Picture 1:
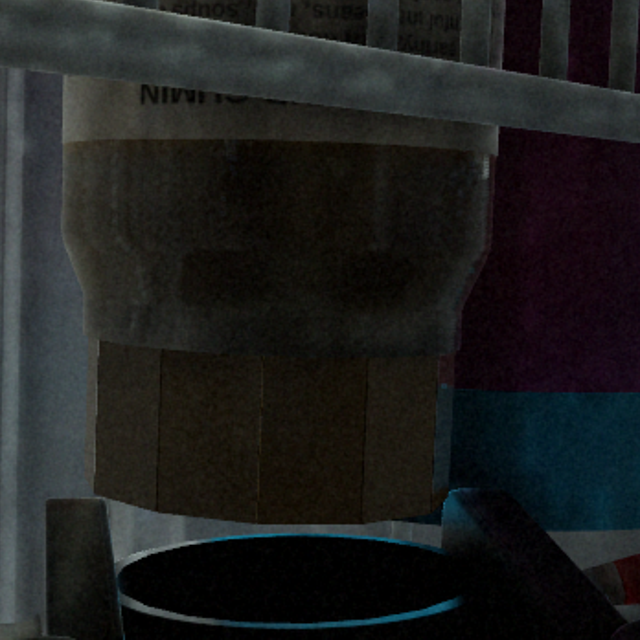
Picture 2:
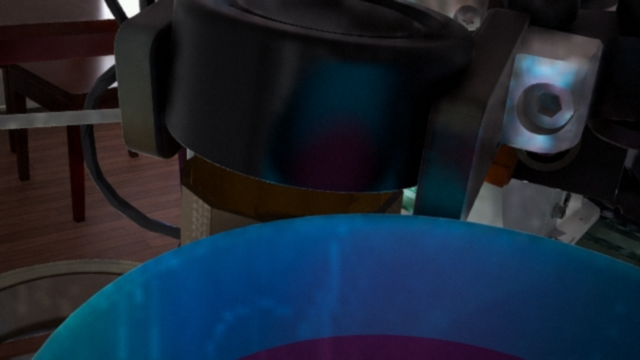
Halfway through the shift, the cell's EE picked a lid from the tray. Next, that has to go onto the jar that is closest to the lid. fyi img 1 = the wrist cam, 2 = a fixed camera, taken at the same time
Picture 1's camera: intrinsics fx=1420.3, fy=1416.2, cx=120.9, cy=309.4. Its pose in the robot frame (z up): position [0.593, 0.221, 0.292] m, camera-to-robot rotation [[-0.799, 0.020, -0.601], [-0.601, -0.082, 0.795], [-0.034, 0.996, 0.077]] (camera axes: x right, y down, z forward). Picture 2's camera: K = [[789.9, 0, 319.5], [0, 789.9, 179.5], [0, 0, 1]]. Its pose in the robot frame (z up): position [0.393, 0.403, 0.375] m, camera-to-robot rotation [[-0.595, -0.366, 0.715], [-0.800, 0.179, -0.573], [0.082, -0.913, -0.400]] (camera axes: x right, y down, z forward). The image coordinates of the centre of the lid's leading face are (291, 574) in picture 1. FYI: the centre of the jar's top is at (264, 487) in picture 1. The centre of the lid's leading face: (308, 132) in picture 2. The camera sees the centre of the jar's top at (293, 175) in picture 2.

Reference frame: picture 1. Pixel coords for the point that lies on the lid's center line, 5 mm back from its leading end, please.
(292, 618)
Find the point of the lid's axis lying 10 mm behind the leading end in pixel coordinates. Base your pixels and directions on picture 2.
(318, 70)
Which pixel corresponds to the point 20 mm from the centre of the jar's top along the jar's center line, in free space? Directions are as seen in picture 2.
(302, 61)
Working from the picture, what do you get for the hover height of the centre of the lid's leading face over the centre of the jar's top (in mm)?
11
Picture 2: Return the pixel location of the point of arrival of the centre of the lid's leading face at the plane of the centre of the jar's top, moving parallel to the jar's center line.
(303, 198)
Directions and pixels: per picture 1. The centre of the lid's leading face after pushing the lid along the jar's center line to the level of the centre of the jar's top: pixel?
(295, 474)
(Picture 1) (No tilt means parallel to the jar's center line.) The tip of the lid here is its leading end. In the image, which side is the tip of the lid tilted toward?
Left
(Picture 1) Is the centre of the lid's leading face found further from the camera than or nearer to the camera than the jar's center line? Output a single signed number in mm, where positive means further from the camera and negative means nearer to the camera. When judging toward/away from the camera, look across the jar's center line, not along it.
8
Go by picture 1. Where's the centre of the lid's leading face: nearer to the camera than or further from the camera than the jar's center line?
Further
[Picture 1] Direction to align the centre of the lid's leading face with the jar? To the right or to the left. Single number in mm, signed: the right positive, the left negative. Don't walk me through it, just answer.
-3
